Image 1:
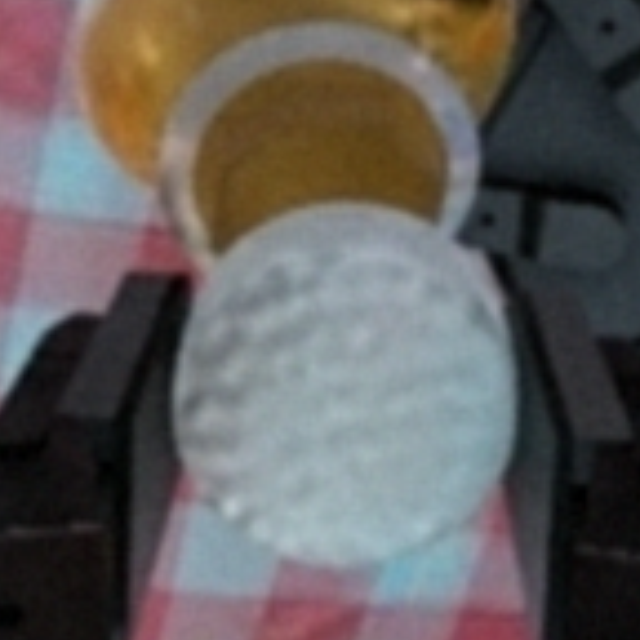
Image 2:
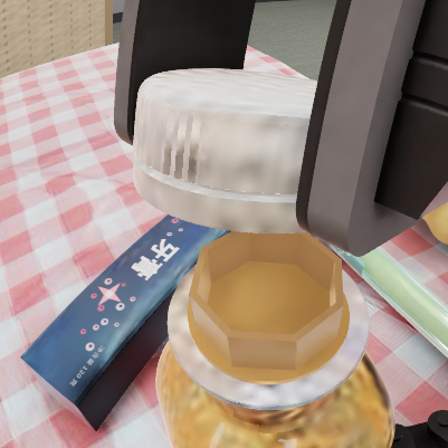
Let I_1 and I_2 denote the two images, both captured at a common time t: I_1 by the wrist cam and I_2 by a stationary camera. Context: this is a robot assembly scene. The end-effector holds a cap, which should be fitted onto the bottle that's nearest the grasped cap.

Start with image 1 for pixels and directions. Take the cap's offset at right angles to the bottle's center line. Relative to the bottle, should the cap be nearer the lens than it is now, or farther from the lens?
Nearer

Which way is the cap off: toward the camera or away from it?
Away from the camera, 3 mm.

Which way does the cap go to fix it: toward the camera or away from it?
Toward the camera, 3 mm.

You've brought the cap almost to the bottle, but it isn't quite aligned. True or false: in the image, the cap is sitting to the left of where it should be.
True

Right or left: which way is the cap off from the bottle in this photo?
It's off to the left.

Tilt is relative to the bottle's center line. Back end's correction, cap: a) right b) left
a

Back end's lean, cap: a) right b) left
b

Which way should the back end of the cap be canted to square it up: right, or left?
It should be canted right.

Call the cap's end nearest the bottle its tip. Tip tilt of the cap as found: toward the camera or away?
As found, the tip is tilted 14° away from the camera.

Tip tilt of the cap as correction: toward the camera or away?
As correction, the tip should be tilted 14° toward the camera.
